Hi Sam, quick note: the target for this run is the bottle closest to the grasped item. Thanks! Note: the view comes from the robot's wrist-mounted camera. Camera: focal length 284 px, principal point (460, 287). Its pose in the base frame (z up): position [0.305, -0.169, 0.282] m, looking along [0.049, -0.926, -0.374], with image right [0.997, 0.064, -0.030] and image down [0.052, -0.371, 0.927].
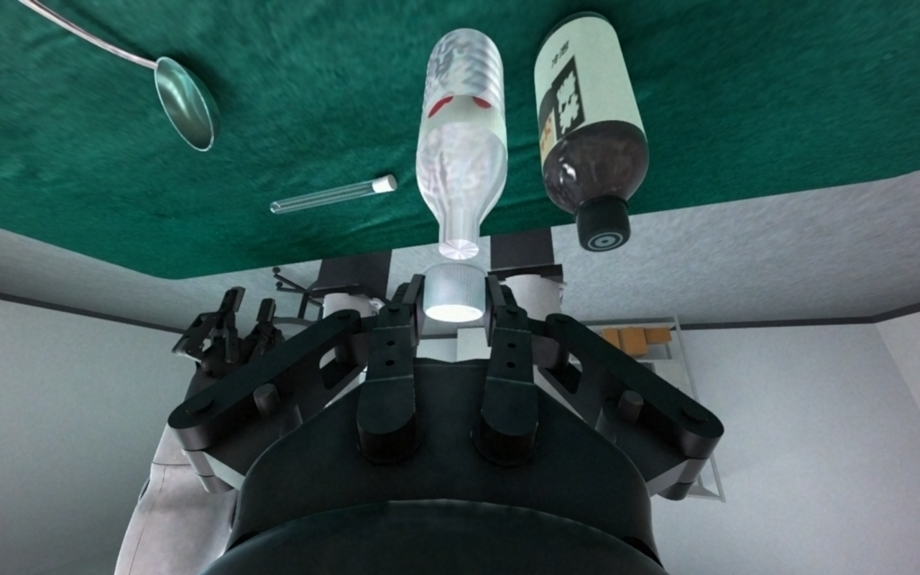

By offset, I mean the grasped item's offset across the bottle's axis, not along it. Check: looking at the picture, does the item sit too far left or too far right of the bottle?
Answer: Too far left

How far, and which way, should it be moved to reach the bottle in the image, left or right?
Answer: 1.5 mm right

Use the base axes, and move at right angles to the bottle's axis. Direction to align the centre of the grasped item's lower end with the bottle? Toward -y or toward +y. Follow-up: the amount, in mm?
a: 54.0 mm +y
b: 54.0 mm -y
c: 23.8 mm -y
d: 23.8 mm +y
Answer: c

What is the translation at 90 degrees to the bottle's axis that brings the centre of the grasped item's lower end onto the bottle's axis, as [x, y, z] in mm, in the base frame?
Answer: [2.4, -23.8, 0.0]

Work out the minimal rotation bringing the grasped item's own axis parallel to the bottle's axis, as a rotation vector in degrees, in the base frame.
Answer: [1, 0, 0]

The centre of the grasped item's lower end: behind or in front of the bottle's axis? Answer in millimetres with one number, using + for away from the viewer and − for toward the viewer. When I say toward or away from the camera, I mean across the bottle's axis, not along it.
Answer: -23.8

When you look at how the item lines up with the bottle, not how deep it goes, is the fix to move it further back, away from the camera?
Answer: Yes

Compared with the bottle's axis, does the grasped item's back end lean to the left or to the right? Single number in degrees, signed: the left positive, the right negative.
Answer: -0.4

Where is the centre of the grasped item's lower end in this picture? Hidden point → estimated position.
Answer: (455, 274)

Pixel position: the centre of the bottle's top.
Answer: (458, 250)

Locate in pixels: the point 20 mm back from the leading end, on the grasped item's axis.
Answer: (454, 310)

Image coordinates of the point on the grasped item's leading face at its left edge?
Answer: (423, 273)

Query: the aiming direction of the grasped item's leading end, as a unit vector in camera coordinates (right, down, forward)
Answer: [0.02, -0.92, 0.38]

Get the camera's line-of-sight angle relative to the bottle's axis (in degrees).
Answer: 60.6 degrees

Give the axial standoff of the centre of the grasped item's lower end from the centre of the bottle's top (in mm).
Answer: 28.6 mm

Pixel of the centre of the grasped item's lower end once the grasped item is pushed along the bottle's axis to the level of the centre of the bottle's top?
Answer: (457, 229)

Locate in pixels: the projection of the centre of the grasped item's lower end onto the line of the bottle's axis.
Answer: (457, 290)
